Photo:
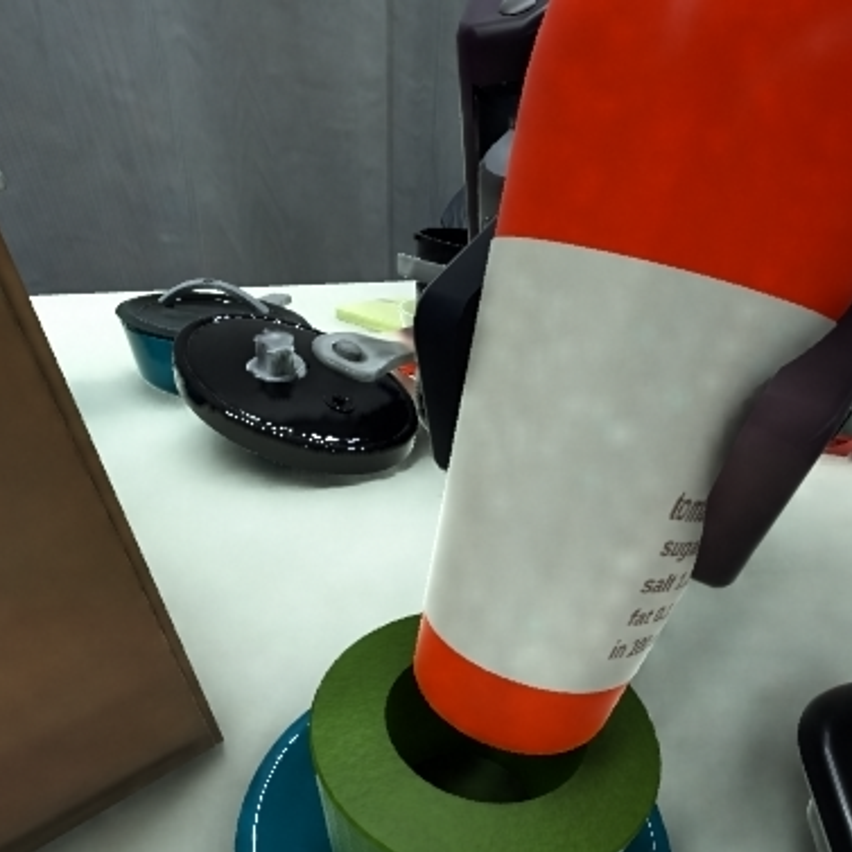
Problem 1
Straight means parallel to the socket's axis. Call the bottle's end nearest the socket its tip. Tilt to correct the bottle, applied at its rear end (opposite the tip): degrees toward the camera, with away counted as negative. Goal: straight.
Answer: 8.9°
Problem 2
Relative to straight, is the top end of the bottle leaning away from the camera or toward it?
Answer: It leans 8.9 degrees away from the camera.
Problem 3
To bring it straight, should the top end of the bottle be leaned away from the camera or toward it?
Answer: Lean it 8.9 degrees toward the camera.
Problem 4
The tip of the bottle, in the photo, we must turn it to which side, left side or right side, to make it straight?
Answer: right
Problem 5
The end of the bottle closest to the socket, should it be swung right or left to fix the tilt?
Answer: It should be swung right.
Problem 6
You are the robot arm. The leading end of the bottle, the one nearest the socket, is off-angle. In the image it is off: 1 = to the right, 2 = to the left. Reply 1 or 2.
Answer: 2
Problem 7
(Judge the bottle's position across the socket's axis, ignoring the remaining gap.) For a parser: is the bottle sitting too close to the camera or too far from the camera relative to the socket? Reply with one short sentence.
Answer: It is too far from the camera.
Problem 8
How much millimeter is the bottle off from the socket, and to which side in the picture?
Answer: 2.2 mm to the right
